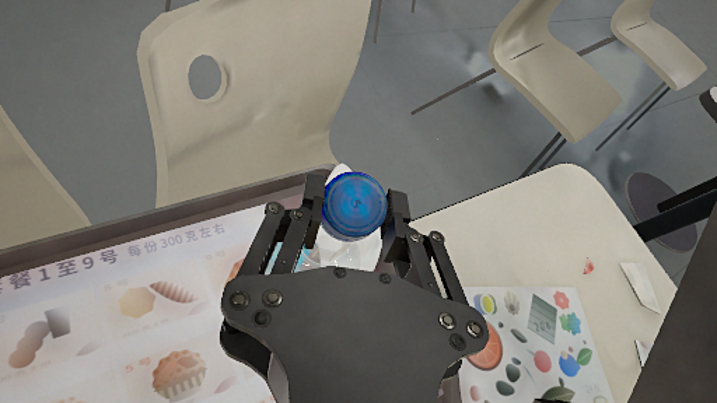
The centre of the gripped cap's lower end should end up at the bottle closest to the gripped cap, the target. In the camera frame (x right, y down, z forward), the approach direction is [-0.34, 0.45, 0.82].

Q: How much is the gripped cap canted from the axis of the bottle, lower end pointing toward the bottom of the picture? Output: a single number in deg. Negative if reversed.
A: -15
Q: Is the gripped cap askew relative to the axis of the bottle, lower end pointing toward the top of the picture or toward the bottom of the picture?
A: up
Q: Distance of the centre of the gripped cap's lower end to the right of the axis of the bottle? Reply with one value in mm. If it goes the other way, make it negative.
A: +0.6
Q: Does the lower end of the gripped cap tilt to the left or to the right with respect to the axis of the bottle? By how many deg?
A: 5° right
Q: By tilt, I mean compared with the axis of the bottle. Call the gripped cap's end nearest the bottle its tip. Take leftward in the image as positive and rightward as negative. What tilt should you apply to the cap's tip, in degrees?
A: 5°
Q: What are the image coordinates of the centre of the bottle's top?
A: (331, 231)
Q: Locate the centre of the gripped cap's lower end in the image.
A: (347, 210)
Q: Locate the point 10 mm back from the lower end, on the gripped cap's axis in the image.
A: (352, 206)
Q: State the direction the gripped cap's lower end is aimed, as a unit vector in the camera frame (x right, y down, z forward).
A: [-0.24, 0.22, 0.95]
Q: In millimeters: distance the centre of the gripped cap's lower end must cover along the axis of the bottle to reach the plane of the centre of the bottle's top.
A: 27.1 mm
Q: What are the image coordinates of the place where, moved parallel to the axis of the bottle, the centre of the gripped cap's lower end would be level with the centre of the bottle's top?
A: (332, 231)
